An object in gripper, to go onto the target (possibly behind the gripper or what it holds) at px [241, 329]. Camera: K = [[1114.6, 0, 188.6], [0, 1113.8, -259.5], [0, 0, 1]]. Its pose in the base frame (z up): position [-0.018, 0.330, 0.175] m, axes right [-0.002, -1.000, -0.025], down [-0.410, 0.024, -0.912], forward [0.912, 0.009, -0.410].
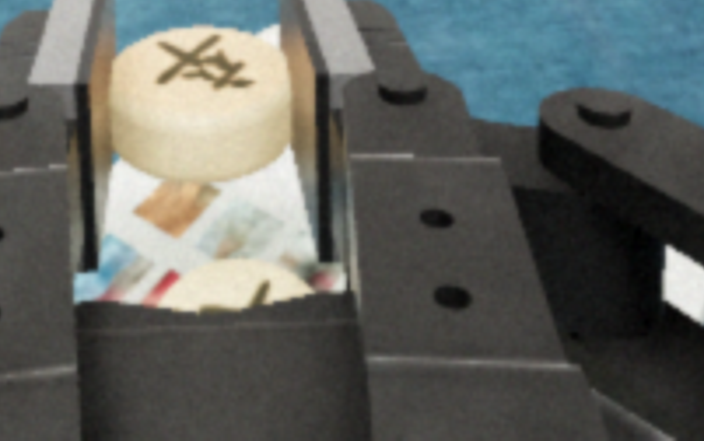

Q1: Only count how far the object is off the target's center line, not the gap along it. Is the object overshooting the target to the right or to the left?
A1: left
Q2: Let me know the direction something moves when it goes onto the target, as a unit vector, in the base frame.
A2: [0.00, 0.00, -1.00]
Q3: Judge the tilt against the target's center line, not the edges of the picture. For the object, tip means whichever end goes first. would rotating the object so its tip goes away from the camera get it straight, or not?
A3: yes
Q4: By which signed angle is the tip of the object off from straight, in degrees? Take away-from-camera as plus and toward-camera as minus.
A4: -11°
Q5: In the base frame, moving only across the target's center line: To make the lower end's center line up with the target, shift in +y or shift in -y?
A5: -y
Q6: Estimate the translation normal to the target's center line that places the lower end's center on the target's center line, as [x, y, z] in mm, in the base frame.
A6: [-9.6, -4.7, 0.0]
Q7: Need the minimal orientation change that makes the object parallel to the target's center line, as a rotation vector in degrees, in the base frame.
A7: [0, -11, 0]
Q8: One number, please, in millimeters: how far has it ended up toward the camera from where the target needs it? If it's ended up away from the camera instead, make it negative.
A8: -9 mm
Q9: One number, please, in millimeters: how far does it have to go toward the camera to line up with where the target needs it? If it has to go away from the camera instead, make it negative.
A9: +9 mm
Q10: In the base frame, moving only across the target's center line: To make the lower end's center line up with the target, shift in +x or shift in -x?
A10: -x
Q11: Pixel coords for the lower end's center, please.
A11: (201, 133)
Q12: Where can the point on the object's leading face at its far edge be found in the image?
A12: (202, 83)
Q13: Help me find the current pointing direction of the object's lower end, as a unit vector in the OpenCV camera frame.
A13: [0.03, 0.97, 0.22]
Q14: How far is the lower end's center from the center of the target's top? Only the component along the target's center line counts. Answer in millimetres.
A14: 26 mm
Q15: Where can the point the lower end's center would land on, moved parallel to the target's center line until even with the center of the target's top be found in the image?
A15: (205, 271)
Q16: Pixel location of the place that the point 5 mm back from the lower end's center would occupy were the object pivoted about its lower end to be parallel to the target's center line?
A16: (200, 104)
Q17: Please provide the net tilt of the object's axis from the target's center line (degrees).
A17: 11°
